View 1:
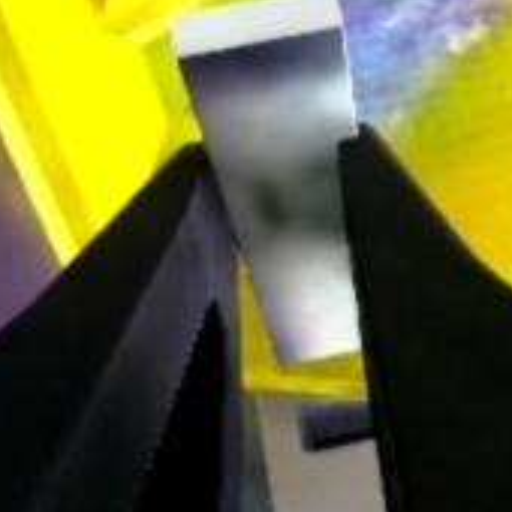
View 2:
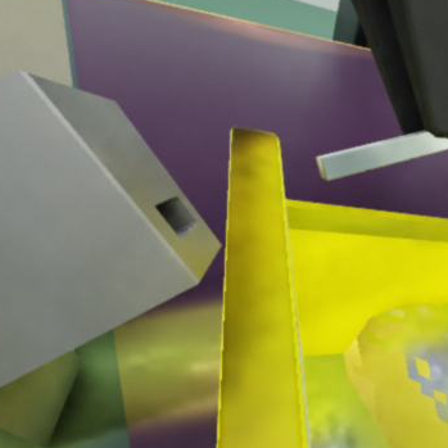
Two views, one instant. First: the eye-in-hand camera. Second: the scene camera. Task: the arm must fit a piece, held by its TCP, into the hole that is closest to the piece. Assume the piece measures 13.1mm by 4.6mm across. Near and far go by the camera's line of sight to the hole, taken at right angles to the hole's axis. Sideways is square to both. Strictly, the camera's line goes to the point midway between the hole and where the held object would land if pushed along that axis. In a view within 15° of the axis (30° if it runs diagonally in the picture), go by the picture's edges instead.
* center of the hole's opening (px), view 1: [351, 417]
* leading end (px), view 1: [327, 337]
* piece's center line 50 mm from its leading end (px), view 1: [266, 61]
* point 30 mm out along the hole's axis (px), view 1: [341, 371]
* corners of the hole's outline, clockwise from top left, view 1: [294, 405], [397, 382], [408, 430], [303, 454]
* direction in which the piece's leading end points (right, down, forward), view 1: [0.08, 0.64, 0.77]
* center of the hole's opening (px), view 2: [178, 215]
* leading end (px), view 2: [321, 168]
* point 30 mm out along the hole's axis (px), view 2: [310, 150]
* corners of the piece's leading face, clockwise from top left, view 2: [315, 157], [321, 157], [328, 180], [321, 177]
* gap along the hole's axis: 30.5 mm
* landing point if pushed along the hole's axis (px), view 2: [193, 232]
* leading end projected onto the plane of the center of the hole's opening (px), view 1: [339, 390]

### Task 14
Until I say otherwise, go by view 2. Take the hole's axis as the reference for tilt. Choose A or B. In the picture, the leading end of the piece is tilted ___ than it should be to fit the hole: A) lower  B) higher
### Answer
B

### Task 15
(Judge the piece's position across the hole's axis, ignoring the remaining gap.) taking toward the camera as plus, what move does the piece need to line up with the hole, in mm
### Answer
+1.1 mm

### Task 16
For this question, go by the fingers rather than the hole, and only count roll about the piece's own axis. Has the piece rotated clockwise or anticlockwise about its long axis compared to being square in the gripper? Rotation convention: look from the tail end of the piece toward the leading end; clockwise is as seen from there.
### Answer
anticlockwise

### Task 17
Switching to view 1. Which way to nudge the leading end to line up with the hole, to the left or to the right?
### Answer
right

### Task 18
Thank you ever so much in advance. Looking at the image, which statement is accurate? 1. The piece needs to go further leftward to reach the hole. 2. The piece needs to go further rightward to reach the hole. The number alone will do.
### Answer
2
